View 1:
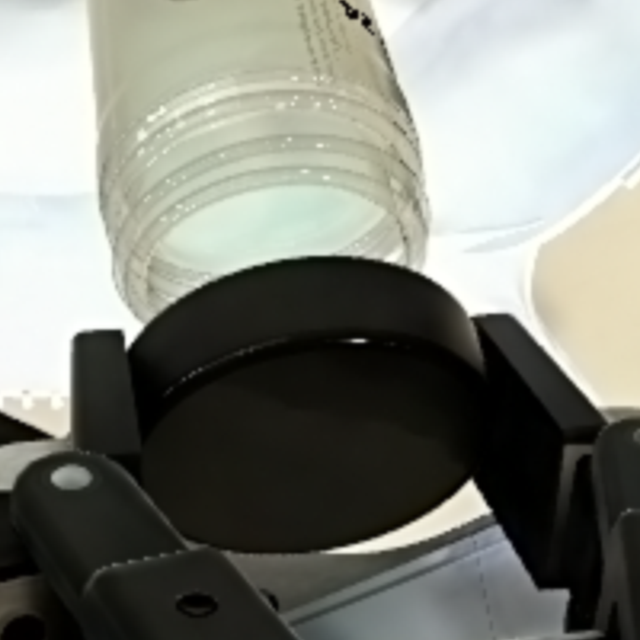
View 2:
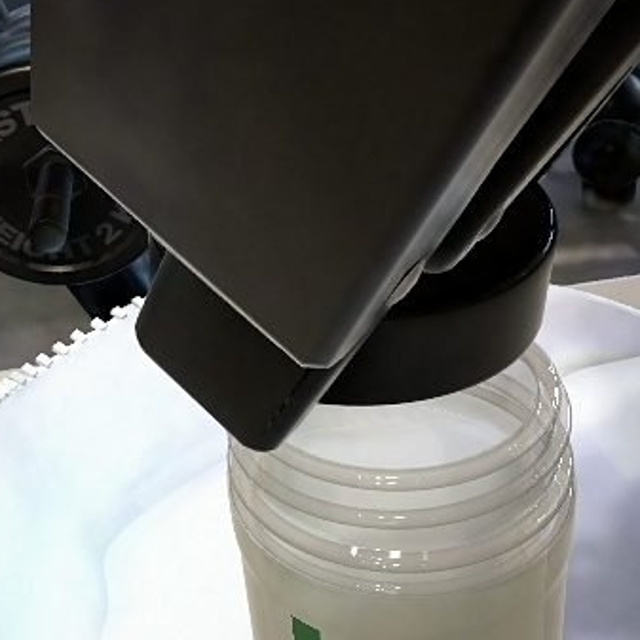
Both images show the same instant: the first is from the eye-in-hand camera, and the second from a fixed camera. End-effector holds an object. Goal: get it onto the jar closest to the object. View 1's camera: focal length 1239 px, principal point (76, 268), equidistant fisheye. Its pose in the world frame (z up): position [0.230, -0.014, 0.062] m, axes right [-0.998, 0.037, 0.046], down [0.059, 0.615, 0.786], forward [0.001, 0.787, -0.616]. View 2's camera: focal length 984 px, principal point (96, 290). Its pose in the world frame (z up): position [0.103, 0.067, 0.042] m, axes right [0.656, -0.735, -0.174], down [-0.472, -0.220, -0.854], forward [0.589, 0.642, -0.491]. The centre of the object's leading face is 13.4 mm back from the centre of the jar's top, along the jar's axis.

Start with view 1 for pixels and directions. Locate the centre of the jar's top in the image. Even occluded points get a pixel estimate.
(278, 278)
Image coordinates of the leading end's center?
(298, 382)
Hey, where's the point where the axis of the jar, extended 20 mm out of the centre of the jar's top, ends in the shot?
(300, 401)
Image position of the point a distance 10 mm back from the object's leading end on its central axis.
(309, 442)
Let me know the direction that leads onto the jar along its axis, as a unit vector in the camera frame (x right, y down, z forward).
[-0.05, -0.79, 0.62]
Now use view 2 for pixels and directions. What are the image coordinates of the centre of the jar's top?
(388, 374)
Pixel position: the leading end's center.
(339, 286)
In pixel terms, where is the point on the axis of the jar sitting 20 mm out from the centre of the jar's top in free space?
(384, 246)
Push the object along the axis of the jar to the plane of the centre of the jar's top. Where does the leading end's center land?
(344, 368)
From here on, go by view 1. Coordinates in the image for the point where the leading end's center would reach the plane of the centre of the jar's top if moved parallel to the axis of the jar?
(284, 303)
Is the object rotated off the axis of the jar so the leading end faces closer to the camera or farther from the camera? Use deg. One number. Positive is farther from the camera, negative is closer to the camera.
+6
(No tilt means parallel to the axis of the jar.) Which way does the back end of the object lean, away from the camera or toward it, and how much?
Toward the camera, 6 degrees.
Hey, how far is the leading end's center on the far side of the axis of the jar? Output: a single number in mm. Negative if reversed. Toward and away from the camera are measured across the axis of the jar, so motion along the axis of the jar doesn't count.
+6.1
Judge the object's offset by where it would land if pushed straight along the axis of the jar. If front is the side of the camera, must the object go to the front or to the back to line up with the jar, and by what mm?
To the front, 6.1 mm.
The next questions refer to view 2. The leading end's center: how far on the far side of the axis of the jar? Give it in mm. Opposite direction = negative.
+1.8
